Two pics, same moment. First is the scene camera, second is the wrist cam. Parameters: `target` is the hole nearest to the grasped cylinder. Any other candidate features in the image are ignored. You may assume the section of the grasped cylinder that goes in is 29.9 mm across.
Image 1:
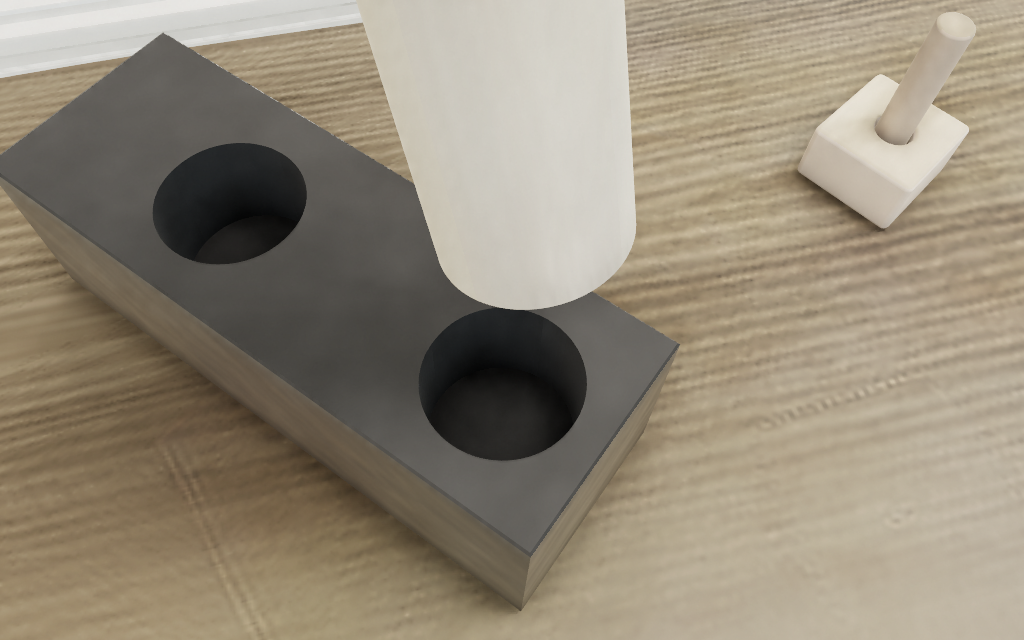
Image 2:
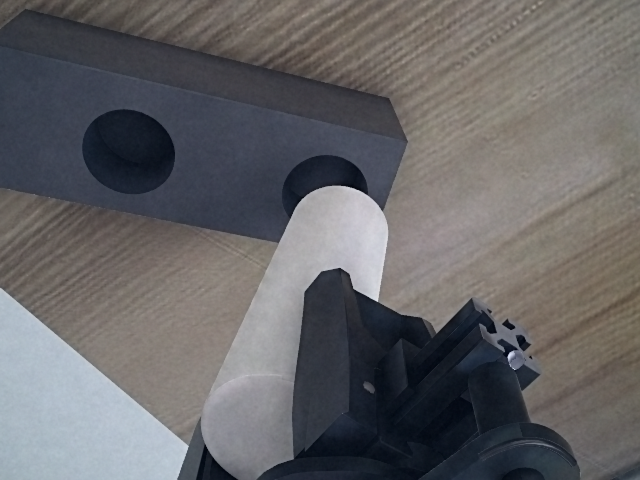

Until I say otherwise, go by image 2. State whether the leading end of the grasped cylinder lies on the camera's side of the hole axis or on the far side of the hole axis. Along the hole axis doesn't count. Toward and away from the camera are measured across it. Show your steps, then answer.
Image 2: leading end at (339,230), hole at (324,195)
Image 1: leading end at (535,231), hole at (502,380)
Let g be the gap along the axis, d the offset away from image 2's camera, and s the offset to the right in image 2
s ≈ 2.7 mm
In image 2 it looks 11.2 mm out along the axis: 0.46 g + 0.89 d - 0.01 s = 11.2
In image 1 it looks 22.0 mm out along the axis: 0.43 g - 0.89 d - 0.15 s = 22.0
Solving: g = 37.8 mm, d = -6.9 mm
Answer: Camera's side
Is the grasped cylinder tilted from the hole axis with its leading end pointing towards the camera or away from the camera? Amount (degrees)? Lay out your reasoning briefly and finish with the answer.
Leading end at (339,230)
50 mm back along its center line: (310,323)
If it were straight, that would be at (357,335)
The difference has a component of 15.9 px towards the camera
At about 3.32 px/mm, that's 15.9 / 3.32 = 4.8 mm
Its tail end leans asin(4.8 / 50) = 6° that way, so its leading end points away from the camera
Answer: 6 degrees away
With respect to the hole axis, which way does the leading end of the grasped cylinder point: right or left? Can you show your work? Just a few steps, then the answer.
Leading end at (339,230)
50 mm back along its center line: (310,323)
If it were straight, that would be at (357,335)
The difference has a component of 43.8 px left
At about 4.19 px/mm, that's 43.8 / 4.19 = 10.5 mm
Its tail end leans asin(10.5 / 50) = 12° that way, so its leading end points right
Answer: Right
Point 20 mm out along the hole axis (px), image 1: (505,326)
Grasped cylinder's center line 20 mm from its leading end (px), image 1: (513,124)
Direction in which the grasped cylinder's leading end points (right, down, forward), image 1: [0.16, 0.60, 0.78]
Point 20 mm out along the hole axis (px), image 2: (329,223)
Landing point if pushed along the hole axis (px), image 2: (329,176)
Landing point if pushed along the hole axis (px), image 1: (524,350)
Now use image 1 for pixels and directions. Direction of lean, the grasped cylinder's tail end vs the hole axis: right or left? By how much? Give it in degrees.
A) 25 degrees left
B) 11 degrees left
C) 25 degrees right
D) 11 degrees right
B
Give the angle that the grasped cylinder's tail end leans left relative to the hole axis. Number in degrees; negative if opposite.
11
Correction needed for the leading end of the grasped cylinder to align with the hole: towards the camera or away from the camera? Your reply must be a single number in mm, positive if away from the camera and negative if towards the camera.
-6.5
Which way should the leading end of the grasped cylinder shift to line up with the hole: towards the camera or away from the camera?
Towards
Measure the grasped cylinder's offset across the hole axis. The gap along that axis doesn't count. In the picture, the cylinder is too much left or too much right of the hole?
Too much right
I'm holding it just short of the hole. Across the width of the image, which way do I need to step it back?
To the left.
